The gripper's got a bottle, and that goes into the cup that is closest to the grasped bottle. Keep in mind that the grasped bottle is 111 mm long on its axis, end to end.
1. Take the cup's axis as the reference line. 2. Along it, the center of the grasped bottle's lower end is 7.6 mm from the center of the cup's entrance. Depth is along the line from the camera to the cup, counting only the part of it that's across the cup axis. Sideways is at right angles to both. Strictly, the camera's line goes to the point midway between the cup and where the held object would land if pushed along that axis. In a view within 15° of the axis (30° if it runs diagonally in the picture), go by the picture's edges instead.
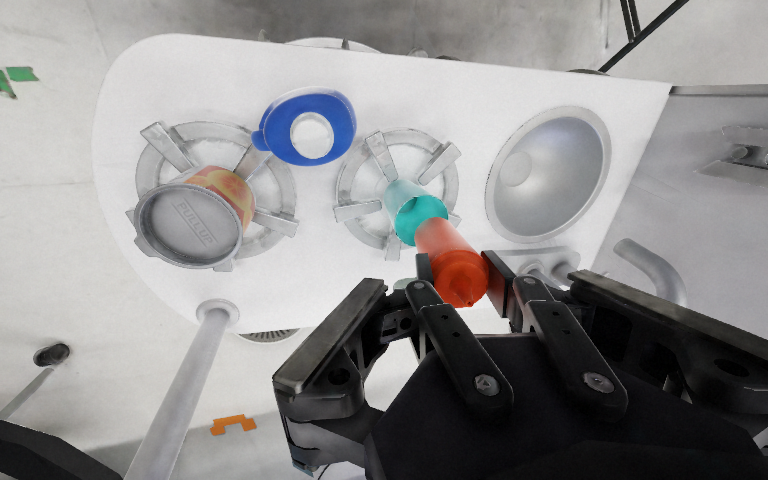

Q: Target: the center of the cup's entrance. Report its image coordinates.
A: (421,222)
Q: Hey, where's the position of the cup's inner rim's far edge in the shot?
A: (436,239)
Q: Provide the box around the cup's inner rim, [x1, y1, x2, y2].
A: [395, 195, 447, 246]
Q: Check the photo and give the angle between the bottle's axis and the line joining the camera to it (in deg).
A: 18.2
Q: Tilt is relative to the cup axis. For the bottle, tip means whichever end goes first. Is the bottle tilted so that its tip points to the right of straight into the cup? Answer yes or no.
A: yes
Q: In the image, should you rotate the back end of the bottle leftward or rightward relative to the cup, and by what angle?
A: Rightward, 3.4°
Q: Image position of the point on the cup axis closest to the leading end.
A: (424,225)
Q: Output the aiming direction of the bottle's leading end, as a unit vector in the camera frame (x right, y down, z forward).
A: [0.02, -0.28, 0.96]
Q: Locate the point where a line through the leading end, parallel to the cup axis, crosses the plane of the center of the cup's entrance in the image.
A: (431,233)
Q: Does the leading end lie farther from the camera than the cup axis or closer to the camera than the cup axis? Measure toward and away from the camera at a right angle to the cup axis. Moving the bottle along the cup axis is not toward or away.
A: Farther
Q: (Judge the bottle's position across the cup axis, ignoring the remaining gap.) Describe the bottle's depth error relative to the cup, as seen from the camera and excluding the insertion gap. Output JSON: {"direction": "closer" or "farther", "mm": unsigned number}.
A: {"direction": "farther", "mm": 15.1}
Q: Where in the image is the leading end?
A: (435,237)
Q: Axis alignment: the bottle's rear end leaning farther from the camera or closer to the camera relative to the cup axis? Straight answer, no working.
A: Closer
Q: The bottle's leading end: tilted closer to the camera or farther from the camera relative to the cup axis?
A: Farther
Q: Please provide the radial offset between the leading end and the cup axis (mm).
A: 15.1
